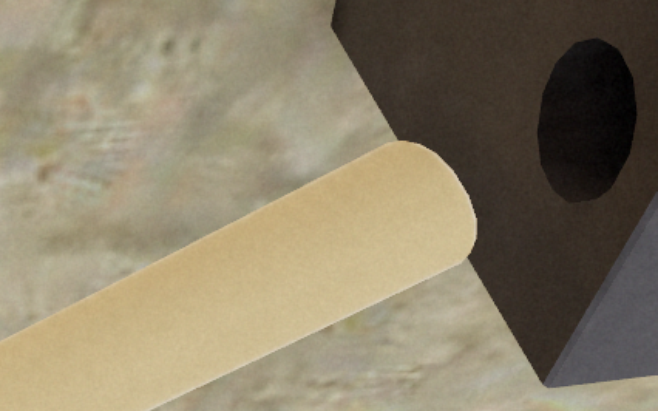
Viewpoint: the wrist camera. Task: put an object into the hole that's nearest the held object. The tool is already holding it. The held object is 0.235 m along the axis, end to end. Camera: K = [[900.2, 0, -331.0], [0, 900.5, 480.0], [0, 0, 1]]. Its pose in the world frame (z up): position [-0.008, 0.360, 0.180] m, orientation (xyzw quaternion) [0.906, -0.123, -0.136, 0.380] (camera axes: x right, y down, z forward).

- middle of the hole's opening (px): [582, 123]
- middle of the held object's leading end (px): [439, 194]
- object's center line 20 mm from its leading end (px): [230, 303]
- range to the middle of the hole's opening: 13.1 cm
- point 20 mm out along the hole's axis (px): [341, 171]
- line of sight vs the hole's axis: 64°
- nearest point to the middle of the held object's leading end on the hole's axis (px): [416, 156]
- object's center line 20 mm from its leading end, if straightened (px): [210, 236]
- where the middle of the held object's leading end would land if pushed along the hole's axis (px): [614, 161]
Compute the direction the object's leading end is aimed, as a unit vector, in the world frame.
[0.93, 0.32, -0.18]
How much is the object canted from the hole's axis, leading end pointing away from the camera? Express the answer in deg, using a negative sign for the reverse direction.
-2
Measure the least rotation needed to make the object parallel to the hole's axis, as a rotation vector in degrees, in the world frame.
[0, -11, -19]
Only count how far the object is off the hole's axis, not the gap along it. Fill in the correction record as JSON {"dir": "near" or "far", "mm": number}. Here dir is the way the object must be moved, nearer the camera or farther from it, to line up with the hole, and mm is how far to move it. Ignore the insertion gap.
{"dir": "far", "mm": 4.6}
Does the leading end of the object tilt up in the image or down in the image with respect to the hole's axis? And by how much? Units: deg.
22° up
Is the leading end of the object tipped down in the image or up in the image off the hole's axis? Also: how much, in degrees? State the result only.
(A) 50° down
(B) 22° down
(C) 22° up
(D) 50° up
C
